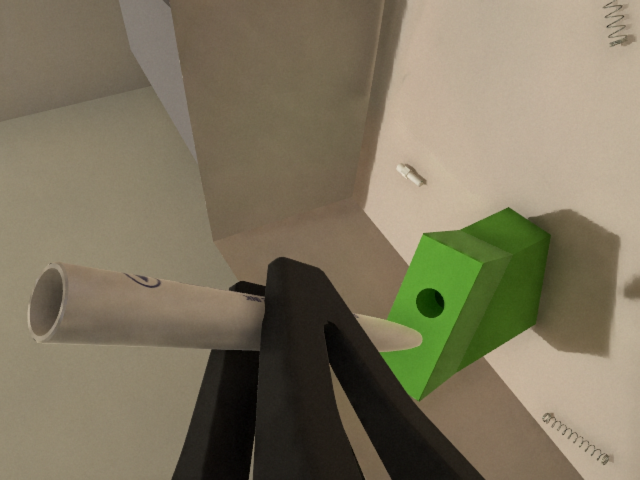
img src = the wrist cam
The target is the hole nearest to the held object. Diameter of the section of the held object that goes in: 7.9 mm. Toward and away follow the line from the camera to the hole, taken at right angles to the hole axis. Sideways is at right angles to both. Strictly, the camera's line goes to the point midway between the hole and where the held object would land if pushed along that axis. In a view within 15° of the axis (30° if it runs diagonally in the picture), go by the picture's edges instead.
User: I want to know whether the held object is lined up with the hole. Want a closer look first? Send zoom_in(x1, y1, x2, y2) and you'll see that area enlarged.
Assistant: zoom_in(360, 260, 510, 410)
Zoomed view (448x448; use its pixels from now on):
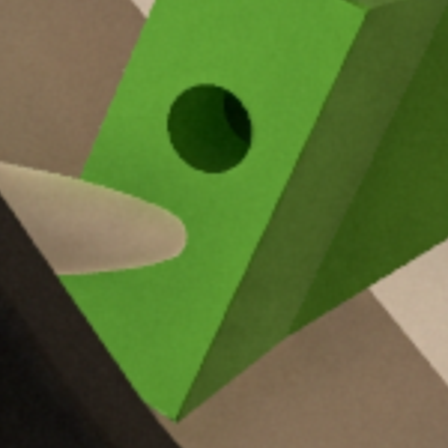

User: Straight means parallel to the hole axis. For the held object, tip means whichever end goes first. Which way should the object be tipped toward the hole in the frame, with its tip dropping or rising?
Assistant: rising

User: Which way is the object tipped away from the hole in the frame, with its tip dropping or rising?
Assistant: dropping
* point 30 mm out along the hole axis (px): (78, 179)
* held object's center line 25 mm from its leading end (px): (39, 223)
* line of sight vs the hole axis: 25°
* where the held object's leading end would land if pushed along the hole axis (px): (218, 209)
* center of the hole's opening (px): (209, 128)
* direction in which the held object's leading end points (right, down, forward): [0.60, 0.21, 0.77]
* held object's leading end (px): (167, 235)
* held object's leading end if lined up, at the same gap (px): (157, 148)
